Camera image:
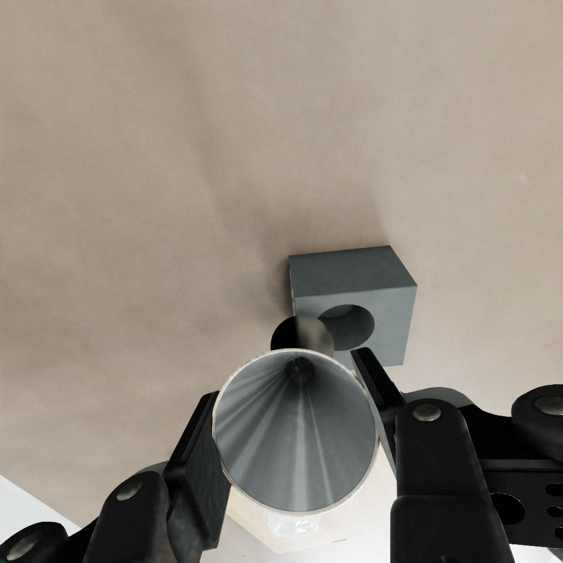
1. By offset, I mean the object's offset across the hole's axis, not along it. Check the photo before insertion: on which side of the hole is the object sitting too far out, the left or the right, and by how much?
The left, 28 mm

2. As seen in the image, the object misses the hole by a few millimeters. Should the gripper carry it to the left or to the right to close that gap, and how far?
To the right, 28 mm

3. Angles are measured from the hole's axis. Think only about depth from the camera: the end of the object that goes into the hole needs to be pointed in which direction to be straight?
Toward the camera

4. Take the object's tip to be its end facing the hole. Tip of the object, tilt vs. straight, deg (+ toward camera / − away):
-35°

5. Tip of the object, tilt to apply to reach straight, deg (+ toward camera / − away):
35°
